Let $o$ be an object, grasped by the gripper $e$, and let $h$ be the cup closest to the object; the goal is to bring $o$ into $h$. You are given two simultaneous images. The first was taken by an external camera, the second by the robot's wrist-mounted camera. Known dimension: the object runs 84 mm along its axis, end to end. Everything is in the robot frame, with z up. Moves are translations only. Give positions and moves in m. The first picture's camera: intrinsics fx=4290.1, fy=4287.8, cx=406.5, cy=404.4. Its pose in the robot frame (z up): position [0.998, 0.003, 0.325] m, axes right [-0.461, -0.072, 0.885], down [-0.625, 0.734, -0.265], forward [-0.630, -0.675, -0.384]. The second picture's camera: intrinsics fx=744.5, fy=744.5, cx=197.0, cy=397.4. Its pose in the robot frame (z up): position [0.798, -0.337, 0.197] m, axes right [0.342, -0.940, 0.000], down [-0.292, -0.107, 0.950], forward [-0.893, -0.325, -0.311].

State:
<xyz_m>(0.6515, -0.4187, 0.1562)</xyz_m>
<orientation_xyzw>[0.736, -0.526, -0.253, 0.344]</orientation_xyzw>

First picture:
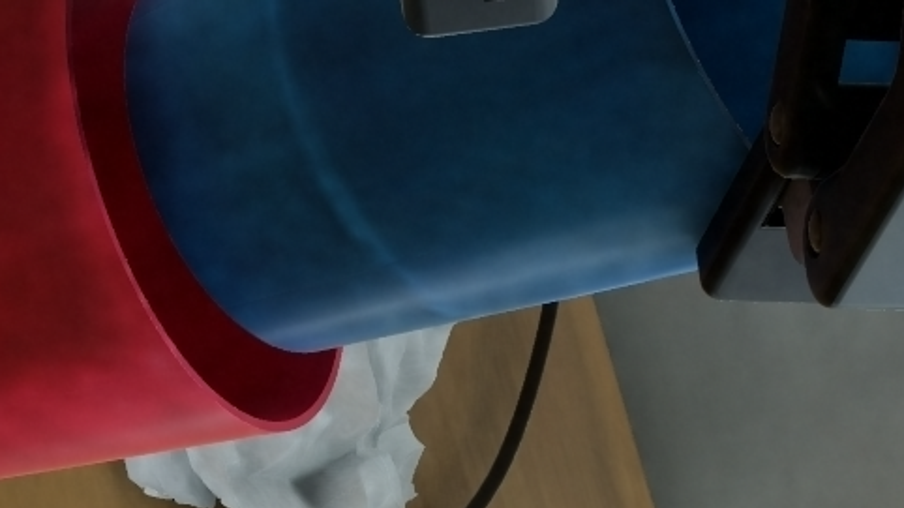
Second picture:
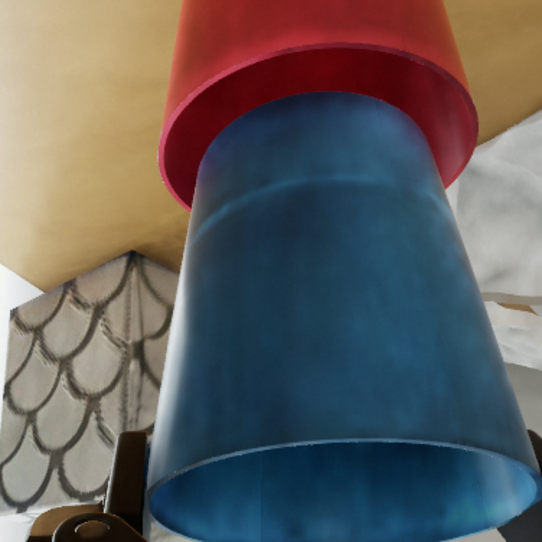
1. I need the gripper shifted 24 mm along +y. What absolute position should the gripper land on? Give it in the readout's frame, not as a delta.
(0.6515, -0.3947, 0.1562)

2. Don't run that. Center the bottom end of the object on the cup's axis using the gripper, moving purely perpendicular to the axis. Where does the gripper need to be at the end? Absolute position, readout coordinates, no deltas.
(0.6527, -0.4188, 0.1562)
